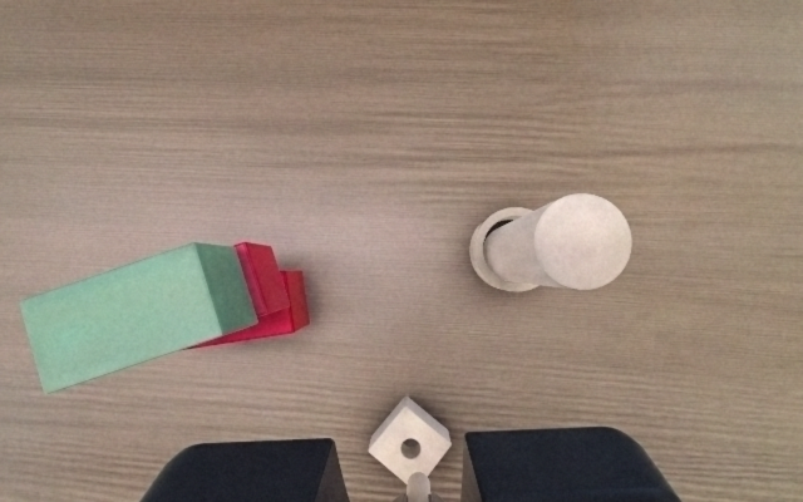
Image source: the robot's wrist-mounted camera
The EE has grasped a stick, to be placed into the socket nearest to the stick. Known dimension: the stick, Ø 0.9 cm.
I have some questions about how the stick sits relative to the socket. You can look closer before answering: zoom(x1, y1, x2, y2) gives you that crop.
zoom(320, 372, 450, 502)
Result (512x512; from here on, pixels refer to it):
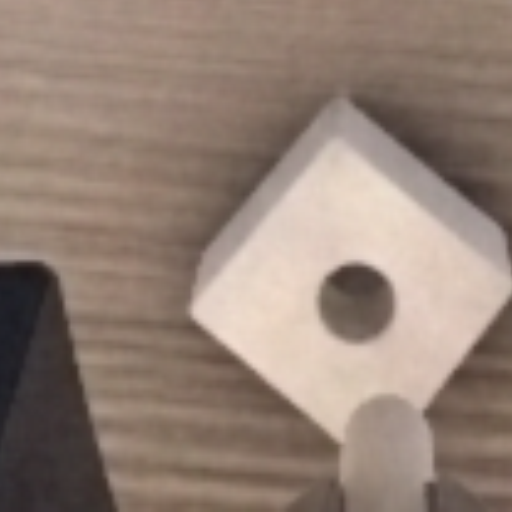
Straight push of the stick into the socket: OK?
Not yet. Tilt the stick's tail end 9 deg farther from the camera, pivoting on its leading end. Shift the stick 3.3 mm left and 0.9 mm farther from the camera. Then slide it straight in.
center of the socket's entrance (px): [356, 304]
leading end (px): [387, 441]
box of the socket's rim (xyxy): [318, 264, 395, 343]
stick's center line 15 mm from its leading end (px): [387, 501]
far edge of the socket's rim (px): [357, 344]
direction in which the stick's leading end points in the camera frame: [0.04, 0.20, 0.98]
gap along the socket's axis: 32.9 mm
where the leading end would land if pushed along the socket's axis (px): [383, 297]
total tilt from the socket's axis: 9 deg
